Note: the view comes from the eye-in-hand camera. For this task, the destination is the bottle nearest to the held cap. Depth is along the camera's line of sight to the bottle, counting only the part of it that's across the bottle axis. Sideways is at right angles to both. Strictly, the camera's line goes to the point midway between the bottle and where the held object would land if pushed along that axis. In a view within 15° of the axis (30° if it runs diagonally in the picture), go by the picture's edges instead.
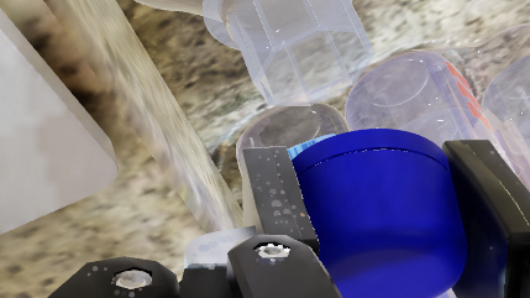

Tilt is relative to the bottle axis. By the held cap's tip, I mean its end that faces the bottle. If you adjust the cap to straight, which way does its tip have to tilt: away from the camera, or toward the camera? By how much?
Toward the camera, 5.7 degrees
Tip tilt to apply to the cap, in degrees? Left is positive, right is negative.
+11.2°
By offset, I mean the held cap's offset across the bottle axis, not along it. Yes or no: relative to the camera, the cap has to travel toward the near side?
Yes
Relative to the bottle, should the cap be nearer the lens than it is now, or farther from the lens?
Nearer
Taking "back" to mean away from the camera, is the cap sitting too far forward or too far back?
too far back
